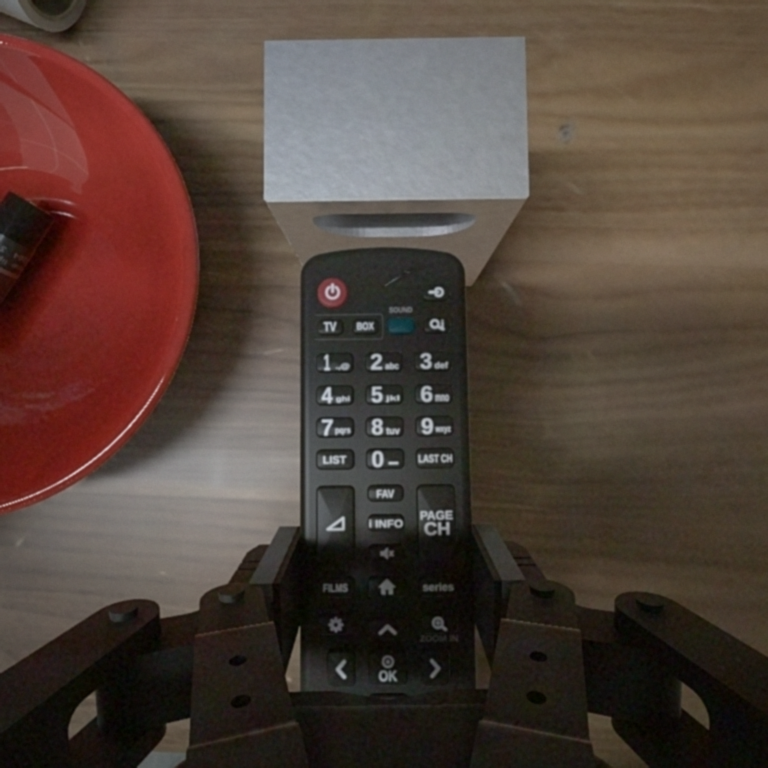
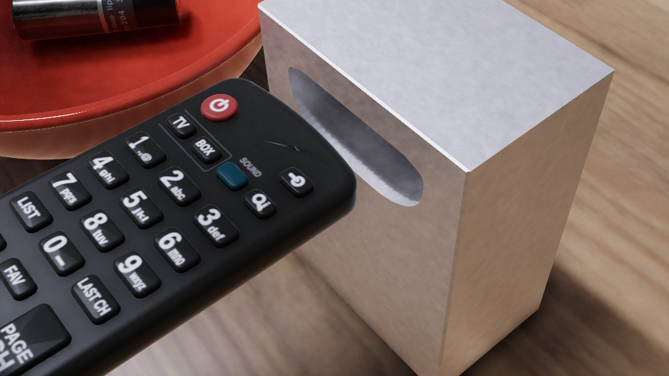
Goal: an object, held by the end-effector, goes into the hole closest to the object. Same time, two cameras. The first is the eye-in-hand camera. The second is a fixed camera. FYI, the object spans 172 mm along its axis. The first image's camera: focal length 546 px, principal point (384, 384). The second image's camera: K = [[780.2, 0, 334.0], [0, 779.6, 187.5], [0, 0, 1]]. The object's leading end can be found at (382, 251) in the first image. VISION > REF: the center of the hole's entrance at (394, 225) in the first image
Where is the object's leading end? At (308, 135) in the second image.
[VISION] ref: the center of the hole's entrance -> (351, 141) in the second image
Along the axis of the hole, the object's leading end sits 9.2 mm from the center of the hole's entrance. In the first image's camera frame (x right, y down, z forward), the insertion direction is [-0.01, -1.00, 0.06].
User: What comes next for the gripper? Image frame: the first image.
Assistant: Move the object 3.4 mm right and 5.8 mm farther from the camera. Then slide it straight in.
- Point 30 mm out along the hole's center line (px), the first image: (395, 328)
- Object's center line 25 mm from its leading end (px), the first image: (383, 340)
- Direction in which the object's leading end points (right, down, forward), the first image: [-0.01, -1.00, 0.05]
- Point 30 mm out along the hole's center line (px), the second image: (243, 210)
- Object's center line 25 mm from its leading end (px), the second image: (214, 195)
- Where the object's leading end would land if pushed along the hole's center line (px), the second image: (341, 115)
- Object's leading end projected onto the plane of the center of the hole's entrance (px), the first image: (382, 218)
